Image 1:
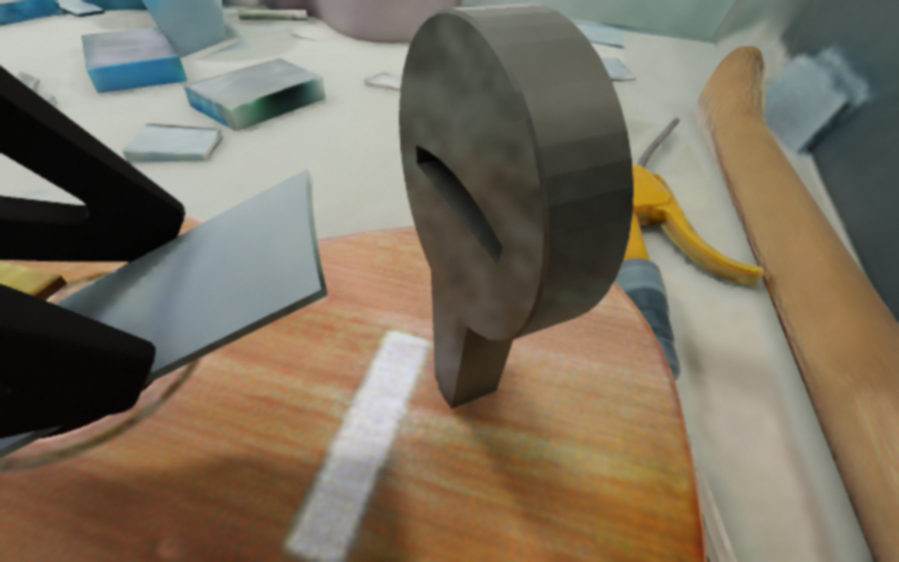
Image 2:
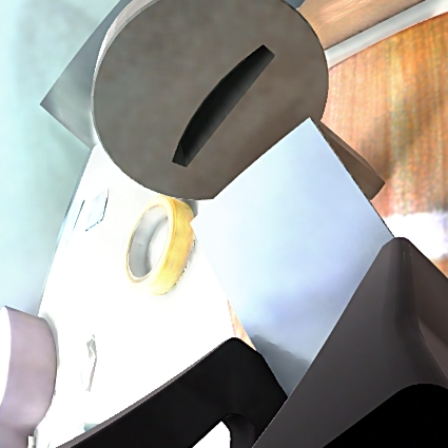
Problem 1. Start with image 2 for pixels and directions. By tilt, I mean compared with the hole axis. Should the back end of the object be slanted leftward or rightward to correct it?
It should be slanted leftward.
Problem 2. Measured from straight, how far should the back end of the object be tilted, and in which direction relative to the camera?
26°, toward the camera
